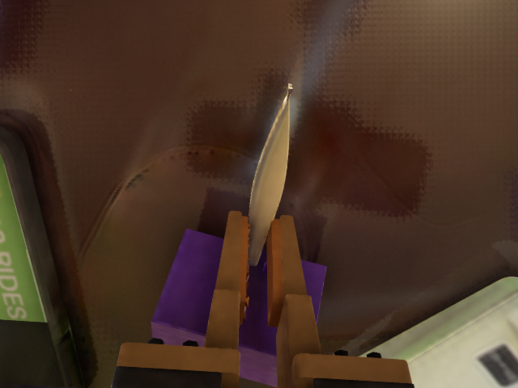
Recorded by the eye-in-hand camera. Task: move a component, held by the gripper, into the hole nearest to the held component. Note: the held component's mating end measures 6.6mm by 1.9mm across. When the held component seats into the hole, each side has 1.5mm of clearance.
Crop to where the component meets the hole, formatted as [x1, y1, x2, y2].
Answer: [160, 160, 320, 320]
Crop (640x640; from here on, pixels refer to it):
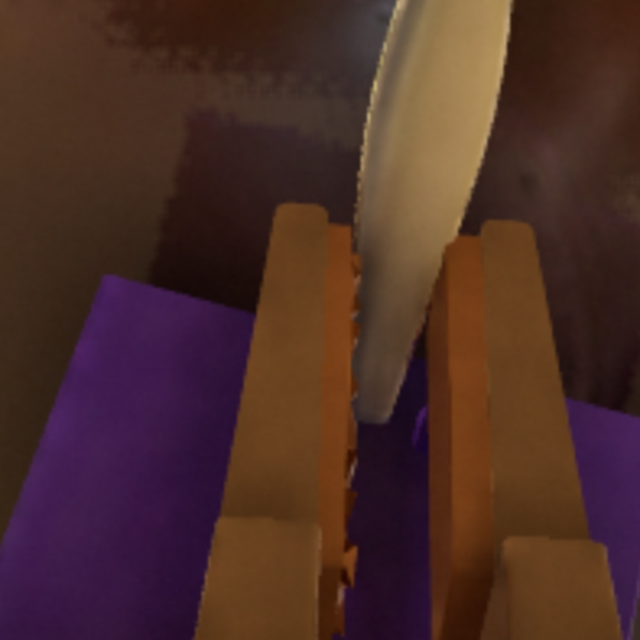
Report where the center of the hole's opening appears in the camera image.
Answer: (467, 440)
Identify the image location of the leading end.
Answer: (362, 415)
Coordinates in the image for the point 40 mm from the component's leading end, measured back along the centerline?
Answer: (446, 44)
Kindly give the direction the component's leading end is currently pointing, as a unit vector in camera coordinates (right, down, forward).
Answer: [-0.17, 0.80, 0.58]
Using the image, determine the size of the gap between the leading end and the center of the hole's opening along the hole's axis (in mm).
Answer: 3.1 mm
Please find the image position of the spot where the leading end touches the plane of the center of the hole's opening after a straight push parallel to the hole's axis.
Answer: (358, 431)
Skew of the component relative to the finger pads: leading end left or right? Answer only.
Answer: Left
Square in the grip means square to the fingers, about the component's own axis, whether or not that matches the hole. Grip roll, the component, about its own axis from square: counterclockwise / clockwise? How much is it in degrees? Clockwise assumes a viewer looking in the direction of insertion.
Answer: Clockwise, 2°
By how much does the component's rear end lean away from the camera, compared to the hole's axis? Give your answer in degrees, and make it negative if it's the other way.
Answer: 18
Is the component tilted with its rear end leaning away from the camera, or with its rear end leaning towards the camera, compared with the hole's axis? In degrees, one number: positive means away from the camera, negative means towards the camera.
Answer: 18
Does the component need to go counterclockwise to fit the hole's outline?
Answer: No
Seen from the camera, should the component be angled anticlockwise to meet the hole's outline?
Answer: No
